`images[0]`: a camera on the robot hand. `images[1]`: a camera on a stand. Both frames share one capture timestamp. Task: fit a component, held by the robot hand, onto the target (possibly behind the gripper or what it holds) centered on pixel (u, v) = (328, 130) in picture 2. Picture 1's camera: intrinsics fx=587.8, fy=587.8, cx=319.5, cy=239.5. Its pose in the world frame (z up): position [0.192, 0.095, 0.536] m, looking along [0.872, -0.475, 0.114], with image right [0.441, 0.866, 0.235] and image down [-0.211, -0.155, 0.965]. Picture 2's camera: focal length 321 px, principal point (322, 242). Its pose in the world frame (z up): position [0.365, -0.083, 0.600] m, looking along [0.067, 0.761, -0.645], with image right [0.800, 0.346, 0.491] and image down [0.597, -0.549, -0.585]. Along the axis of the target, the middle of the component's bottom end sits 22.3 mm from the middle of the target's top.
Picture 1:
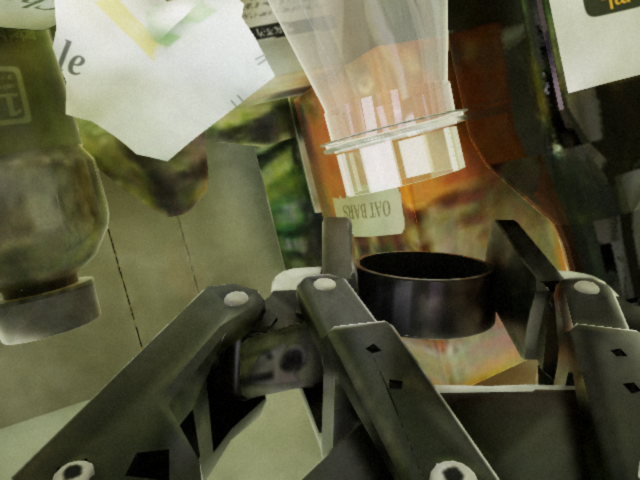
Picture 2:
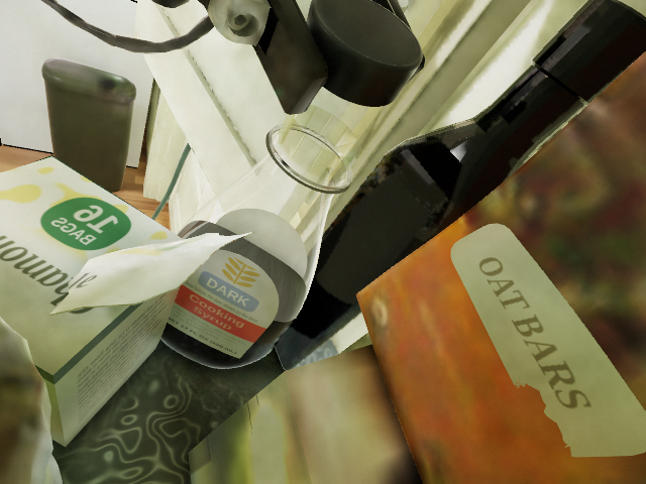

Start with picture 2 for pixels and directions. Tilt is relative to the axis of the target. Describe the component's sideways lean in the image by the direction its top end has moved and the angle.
Left, 5°

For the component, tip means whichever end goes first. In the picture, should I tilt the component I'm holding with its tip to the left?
Yes

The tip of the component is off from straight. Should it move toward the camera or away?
toward
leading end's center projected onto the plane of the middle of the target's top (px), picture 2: (320, 121)

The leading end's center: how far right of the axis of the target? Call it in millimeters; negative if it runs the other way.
-4

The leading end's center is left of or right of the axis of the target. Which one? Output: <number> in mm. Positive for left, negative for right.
4
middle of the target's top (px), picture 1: (404, 182)
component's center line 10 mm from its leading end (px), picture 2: (363, 42)

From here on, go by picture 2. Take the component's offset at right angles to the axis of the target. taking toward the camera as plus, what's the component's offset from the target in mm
-2 mm
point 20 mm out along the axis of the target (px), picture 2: (356, 84)
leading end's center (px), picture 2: (350, 69)
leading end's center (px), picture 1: (423, 262)
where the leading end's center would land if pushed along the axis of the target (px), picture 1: (405, 183)
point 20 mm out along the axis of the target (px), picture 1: (420, 251)
